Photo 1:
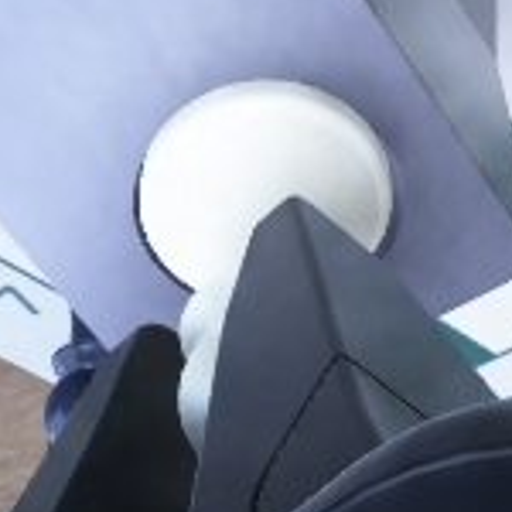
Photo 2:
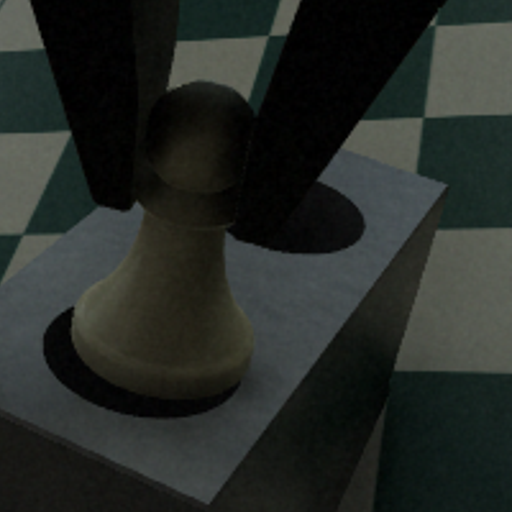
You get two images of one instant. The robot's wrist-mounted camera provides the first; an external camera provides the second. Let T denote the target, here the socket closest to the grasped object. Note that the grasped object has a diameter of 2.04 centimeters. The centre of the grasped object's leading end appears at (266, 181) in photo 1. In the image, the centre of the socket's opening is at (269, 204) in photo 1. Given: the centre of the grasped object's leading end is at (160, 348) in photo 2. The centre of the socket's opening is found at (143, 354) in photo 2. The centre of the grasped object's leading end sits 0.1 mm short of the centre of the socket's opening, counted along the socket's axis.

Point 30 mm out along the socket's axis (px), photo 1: (268, 457)
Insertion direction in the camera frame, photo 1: [-0.08, -0.44, 0.89]
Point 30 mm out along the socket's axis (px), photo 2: (187, 112)
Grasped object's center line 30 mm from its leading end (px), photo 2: (207, 108)
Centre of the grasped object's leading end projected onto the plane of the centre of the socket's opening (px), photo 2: (159, 348)
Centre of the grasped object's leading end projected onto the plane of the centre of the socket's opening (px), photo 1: (266, 181)
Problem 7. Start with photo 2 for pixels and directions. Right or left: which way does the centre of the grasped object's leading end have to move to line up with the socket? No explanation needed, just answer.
Left
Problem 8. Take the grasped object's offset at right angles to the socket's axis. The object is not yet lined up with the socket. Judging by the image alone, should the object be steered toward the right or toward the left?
Toward the left
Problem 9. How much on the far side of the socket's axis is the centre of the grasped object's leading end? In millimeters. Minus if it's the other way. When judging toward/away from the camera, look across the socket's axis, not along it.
1.6
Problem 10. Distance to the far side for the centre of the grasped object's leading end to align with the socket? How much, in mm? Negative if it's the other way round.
-1.6
